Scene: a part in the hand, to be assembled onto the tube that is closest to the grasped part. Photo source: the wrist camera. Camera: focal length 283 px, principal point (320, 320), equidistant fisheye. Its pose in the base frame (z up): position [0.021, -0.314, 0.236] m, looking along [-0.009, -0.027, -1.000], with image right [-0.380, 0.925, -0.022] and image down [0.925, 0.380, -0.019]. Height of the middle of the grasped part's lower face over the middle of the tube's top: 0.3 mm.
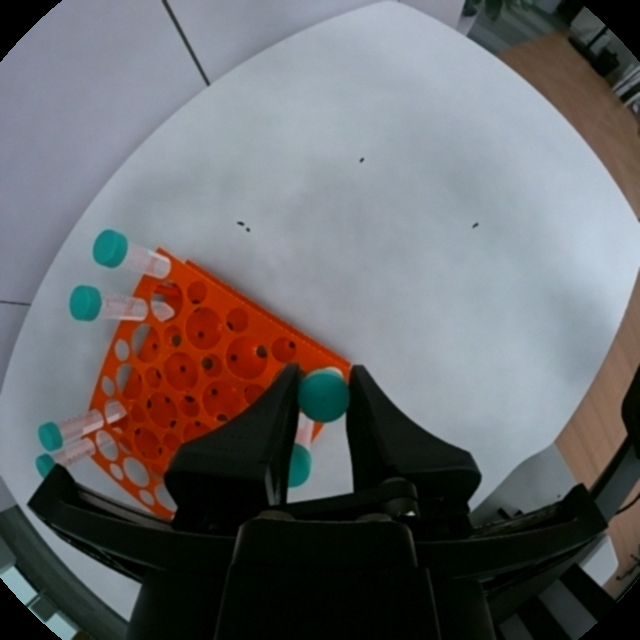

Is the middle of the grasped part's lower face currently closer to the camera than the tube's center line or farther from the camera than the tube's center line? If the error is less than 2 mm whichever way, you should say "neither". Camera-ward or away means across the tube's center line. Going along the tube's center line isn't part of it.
closer
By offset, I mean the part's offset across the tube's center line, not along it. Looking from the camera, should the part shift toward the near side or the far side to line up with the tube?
Far side
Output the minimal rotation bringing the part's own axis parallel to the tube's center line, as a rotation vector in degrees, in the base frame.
[0, 1, 0]
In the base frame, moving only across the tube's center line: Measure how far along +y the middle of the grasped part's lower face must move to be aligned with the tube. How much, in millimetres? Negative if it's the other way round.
5.7
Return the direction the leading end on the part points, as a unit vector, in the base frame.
[0.02, 0.00, -1.00]
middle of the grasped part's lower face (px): (323, 393)
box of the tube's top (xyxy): [312, 388, 351, 425]
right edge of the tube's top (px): (352, 406)
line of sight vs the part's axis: 12 degrees
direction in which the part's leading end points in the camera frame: [0.01, 0.04, 1.00]
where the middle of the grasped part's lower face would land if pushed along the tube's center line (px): (323, 393)
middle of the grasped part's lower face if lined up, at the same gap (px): (332, 407)
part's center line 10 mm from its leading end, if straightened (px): (323, 399)
